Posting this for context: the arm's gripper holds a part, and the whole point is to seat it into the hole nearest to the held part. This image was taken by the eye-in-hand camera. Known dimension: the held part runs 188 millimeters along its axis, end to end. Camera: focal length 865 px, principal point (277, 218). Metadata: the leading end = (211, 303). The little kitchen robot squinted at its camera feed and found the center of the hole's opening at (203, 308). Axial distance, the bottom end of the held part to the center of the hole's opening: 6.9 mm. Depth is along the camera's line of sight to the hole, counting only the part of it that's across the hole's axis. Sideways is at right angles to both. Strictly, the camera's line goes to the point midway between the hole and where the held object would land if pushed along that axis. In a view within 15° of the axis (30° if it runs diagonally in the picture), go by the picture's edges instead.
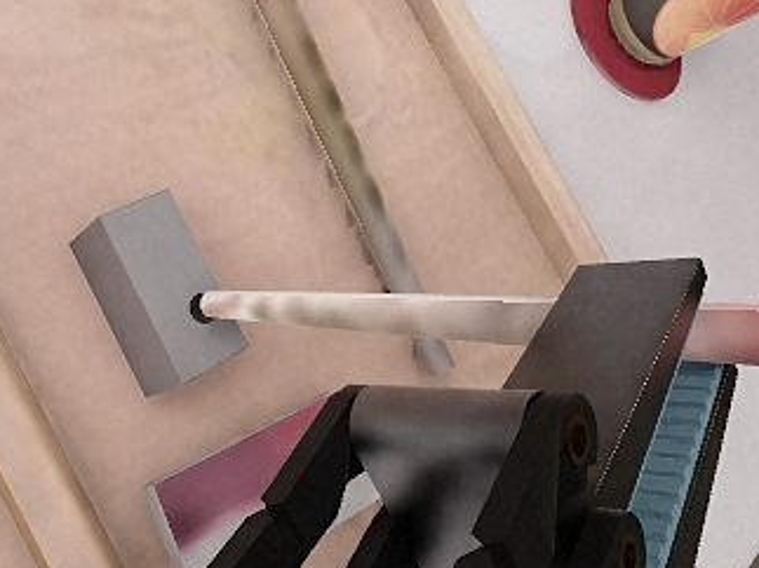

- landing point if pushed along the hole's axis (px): (202, 308)
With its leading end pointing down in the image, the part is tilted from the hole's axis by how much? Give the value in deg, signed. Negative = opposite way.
-18
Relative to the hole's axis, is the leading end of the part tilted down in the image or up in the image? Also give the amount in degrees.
up, 18°
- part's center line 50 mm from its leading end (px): (322, 310)
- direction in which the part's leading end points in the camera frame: [-0.66, 0.04, 0.75]
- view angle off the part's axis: 37°
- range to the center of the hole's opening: 28.3 cm
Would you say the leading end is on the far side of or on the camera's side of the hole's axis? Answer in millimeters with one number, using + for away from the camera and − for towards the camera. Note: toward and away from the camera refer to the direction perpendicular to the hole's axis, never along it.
-0.5
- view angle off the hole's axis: 28°
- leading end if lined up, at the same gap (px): (212, 303)
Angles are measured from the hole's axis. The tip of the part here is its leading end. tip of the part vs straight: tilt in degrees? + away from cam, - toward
-5°
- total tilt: 19°
